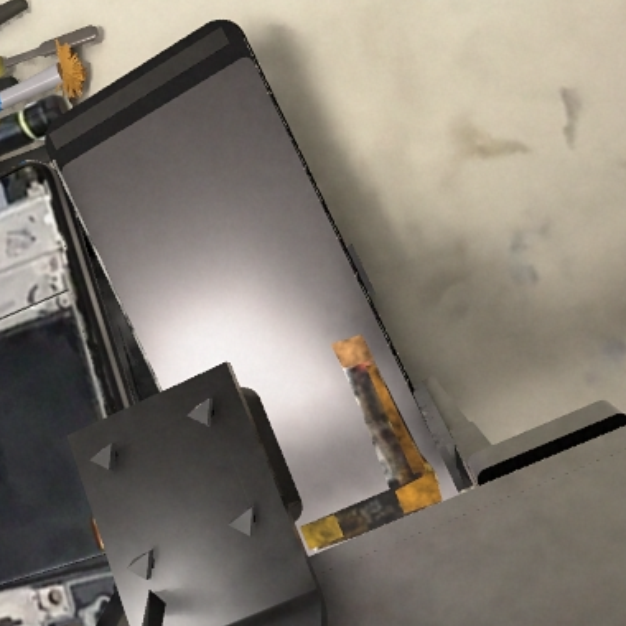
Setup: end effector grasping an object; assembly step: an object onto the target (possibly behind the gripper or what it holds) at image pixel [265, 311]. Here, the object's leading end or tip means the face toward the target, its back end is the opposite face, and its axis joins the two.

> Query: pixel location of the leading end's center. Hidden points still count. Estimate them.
(243, 308)
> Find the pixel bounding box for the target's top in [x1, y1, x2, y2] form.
[96, 63, 466, 561]
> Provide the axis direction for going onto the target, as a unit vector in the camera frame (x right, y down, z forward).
[0.26, 0.01, 0.97]
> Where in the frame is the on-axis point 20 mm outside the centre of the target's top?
(243, 308)
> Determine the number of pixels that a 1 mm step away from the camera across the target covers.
3.0
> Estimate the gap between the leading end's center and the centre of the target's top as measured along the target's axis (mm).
10.7
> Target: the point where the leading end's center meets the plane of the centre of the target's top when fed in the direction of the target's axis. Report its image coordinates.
(255, 309)
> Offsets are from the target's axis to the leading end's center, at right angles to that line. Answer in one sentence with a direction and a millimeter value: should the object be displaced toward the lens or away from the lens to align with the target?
It should be displaced 3.6 mm toward the lens.
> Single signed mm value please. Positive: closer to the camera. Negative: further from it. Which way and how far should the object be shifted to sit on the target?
3.6
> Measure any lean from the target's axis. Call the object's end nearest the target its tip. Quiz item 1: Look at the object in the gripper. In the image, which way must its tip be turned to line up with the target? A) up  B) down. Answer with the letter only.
B
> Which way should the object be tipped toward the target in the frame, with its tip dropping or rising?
dropping
